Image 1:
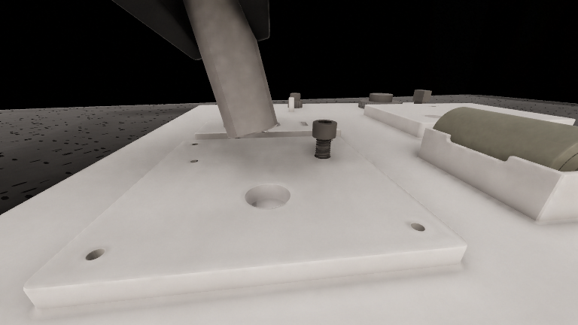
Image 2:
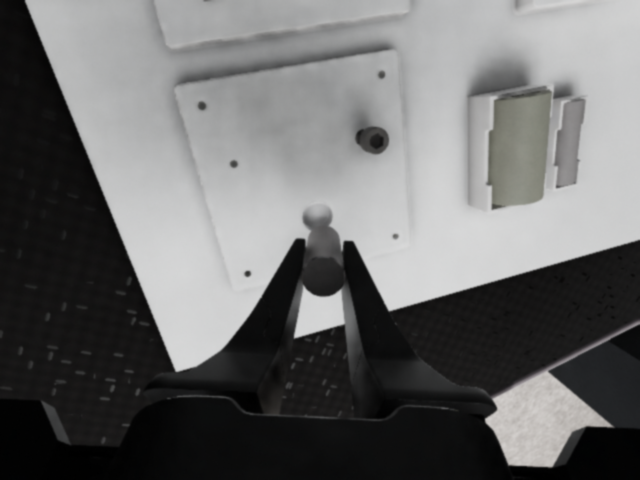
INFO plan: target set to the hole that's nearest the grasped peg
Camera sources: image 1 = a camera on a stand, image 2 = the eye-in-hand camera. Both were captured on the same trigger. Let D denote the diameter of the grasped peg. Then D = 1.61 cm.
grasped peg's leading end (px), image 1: (253, 131)
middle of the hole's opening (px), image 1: (267, 194)
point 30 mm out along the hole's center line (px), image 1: (264, 116)
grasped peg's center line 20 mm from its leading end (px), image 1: (234, 64)
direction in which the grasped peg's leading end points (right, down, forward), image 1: [0.23, 0.93, 0.29]
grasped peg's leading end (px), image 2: (323, 241)
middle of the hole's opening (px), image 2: (317, 216)
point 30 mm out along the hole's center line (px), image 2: (331, 234)
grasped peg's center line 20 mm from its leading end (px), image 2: (323, 253)
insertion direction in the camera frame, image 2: [-0.23, -0.34, 0.91]
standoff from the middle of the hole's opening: 26.1 mm
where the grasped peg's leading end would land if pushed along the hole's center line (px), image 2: (312, 224)
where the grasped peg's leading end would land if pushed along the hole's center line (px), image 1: (258, 200)
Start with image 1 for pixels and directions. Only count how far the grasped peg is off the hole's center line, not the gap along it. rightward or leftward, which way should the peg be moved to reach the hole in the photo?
rightward
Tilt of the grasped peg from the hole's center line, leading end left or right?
right
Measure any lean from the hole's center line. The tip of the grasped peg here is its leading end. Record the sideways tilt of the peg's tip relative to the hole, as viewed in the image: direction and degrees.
Right, 13°
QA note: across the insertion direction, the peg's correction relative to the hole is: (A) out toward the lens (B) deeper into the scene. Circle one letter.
B
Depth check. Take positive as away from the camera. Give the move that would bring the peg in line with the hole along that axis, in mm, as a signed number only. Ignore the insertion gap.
+3.8
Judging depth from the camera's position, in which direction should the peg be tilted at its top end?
Toward the camera's position
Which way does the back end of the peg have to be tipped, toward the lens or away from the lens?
Toward the lens
